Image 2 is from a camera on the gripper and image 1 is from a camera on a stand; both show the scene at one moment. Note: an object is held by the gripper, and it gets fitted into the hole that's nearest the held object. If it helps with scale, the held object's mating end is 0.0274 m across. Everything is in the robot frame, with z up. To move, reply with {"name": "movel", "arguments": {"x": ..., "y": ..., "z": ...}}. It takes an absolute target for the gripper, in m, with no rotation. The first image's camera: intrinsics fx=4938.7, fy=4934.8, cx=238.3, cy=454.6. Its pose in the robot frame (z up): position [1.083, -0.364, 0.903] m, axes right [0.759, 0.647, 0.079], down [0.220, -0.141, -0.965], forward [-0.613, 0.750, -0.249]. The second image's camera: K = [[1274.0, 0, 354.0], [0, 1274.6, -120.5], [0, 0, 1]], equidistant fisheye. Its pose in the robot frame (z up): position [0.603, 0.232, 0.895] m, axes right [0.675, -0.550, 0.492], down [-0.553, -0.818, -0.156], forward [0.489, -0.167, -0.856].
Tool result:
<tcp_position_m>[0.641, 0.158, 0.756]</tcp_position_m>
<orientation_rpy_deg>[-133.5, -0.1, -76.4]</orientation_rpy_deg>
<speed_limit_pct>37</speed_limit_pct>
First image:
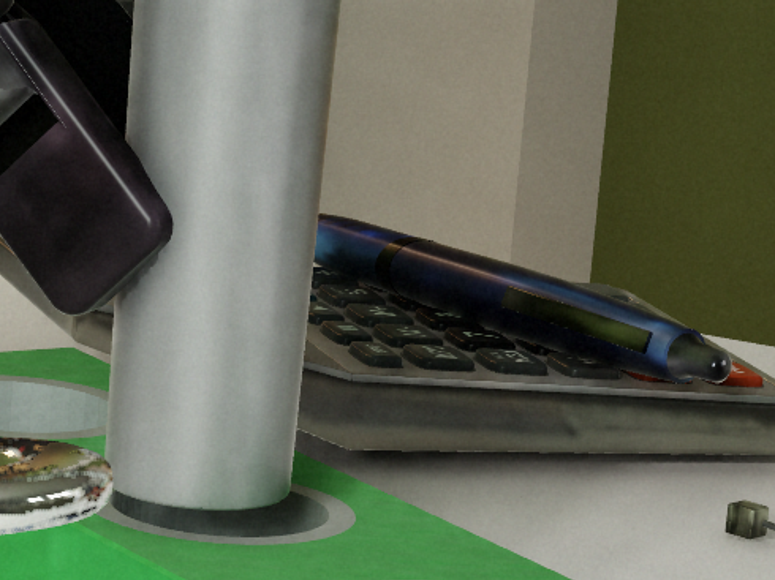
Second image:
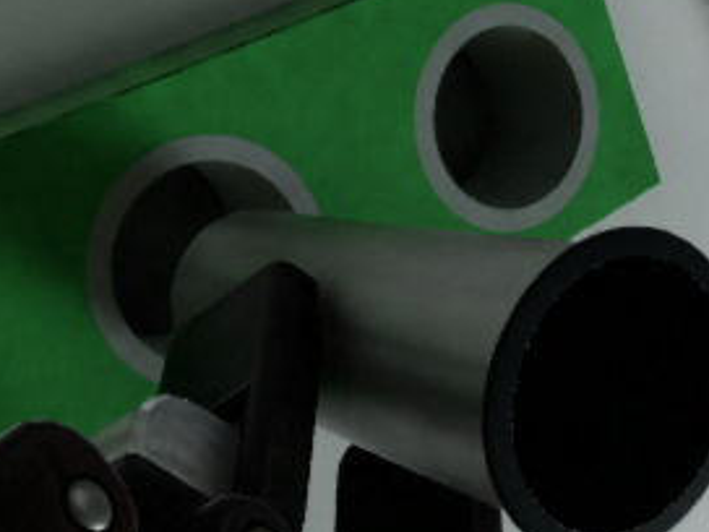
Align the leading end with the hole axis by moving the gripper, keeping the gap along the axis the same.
{"name": "movel", "arguments": {"x": 0.640, "y": 0.165, "z": 0.756}}
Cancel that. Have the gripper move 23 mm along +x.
{"name": "movel", "arguments": {"x": 0.664, "y": 0.158, "z": 0.756}}
